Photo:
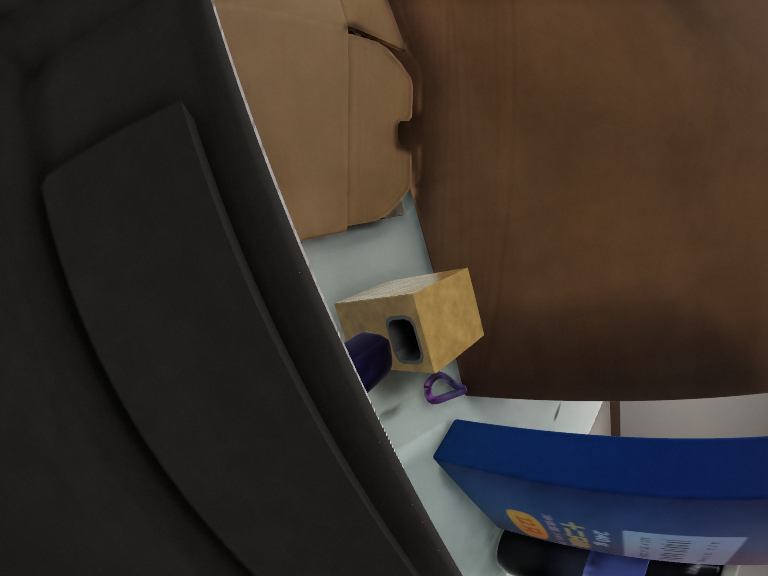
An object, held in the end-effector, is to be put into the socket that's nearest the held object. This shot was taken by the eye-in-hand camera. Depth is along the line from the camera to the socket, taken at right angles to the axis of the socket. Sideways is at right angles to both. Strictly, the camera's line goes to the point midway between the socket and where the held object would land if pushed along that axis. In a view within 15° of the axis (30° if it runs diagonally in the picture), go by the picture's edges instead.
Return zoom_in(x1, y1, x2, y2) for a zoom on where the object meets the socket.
zoom_in(320, 250, 490, 420)
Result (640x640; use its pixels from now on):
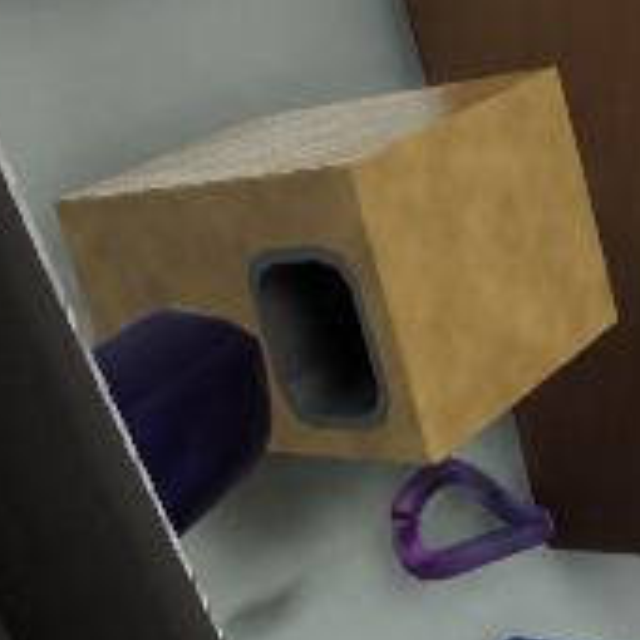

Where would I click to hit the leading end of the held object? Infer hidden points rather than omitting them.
[228, 367]

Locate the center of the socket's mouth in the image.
[317, 340]

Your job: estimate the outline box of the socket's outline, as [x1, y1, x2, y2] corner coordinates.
[259, 261, 378, 416]

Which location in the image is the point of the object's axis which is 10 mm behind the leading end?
[165, 419]

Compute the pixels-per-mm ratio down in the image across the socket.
8.8

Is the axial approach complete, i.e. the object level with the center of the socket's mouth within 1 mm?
No

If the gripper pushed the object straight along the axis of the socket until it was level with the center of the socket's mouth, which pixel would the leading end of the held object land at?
[368, 286]

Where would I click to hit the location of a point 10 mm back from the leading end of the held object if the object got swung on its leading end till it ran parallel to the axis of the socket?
[153, 409]

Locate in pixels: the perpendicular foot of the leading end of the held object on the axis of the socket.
[181, 420]

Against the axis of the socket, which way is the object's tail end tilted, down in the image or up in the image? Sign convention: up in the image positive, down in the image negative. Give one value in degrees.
-8

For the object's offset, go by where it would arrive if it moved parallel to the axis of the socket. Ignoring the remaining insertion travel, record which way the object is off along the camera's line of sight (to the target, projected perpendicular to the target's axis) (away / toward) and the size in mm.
Toward, 11.5 mm

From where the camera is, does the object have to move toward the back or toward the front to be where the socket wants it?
back

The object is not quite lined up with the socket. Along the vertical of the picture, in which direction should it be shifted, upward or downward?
Downward

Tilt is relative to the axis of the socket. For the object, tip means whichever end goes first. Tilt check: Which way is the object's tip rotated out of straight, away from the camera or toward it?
The tip is rotated 4° away from the camera.

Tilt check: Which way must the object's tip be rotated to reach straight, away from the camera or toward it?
The tip must be rotated 4° toward the camera.

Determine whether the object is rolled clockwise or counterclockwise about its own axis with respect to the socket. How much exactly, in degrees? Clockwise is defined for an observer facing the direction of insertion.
15 deg clockwise

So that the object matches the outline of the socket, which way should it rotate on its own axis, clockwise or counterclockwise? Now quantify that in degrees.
15 deg counterclockwise
